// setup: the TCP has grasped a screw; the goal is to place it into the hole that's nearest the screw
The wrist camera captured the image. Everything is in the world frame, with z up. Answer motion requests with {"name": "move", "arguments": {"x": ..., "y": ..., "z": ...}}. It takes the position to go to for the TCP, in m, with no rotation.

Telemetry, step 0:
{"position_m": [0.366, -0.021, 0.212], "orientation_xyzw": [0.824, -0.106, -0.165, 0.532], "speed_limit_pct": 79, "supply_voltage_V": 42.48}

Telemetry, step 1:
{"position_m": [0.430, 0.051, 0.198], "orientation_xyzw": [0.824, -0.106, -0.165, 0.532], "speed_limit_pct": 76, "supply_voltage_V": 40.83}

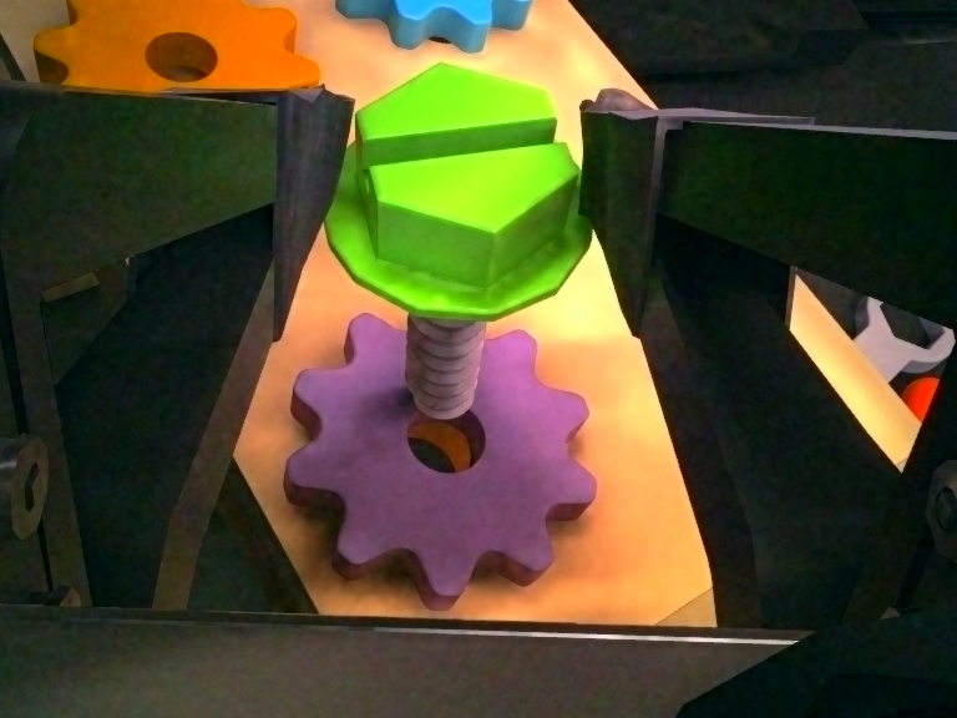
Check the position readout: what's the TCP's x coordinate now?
0.430
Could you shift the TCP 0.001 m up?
{"name": "move", "arguments": {"x": 0.430, "y": 0.051, "z": 0.199}}
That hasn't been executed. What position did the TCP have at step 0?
[0.366, -0.021, 0.212]
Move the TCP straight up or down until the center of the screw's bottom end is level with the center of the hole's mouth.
{"name": "move", "arguments": {"x": 0.430, "y": 0.051, "z": 0.196}}
